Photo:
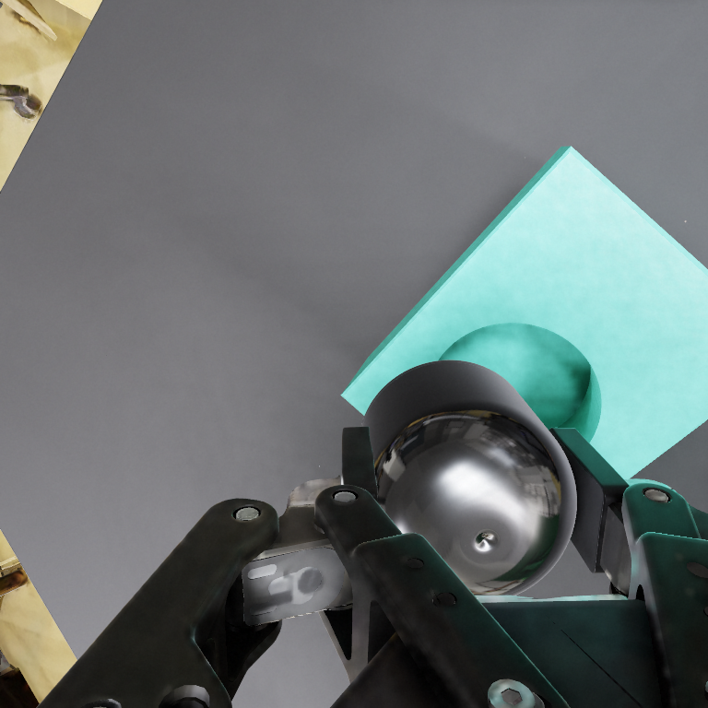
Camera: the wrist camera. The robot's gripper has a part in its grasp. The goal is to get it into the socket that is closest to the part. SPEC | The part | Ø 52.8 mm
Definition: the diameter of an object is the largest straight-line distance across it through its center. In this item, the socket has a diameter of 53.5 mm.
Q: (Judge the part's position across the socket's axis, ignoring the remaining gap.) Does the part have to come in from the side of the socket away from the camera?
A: Yes

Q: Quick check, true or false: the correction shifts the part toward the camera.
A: True

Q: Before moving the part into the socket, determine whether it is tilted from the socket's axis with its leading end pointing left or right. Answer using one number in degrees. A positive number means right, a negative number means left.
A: -15

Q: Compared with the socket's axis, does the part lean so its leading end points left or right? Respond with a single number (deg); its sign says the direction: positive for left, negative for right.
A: 15

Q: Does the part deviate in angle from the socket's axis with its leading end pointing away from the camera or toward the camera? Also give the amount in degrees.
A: away, 4 degrees

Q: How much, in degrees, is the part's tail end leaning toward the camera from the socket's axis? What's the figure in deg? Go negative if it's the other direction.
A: 4

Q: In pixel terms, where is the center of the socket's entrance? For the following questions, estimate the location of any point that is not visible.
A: (510, 404)

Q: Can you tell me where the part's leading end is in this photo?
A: (445, 443)

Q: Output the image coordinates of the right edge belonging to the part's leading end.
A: (531, 448)

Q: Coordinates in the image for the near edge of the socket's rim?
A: (523, 323)

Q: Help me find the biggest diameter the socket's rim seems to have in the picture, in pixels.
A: 175 px

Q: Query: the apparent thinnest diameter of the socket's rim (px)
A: 156 px

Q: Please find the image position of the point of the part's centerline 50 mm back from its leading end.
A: (482, 534)

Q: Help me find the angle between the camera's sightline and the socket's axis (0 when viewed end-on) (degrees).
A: 23 degrees

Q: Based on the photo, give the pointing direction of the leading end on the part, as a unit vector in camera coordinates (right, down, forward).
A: [-0.02, -0.27, 0.96]

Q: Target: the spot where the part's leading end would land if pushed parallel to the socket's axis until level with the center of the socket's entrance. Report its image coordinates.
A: (450, 421)
